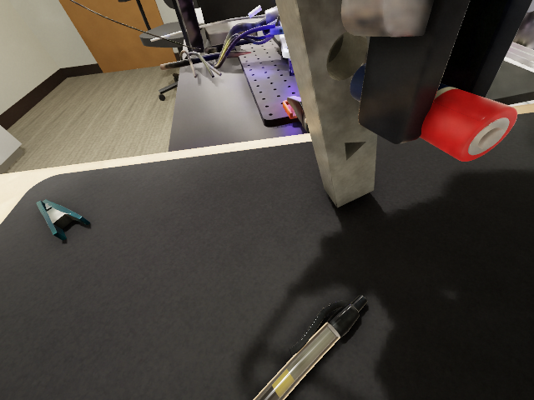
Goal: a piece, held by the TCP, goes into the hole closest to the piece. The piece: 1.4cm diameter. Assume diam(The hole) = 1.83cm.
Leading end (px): (364, 81)
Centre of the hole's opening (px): (347, 56)
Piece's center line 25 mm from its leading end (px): (411, 102)
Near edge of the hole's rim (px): (331, 46)
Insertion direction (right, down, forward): [-0.30, -0.73, 0.62]
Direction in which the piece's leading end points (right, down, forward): [-0.28, -0.66, 0.70]
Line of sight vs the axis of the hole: 38°
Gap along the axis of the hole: 12.6 mm
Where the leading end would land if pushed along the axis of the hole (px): (348, 70)
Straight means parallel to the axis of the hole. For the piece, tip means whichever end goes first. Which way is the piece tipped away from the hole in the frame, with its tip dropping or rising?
dropping
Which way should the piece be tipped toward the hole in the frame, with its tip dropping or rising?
rising
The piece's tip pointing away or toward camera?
away
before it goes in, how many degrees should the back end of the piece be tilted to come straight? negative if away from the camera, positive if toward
-4°
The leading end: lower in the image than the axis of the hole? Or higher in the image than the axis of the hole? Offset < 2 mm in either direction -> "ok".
Lower
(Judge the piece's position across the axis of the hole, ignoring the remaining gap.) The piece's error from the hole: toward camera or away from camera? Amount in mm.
Away from camera, 4.4 mm.
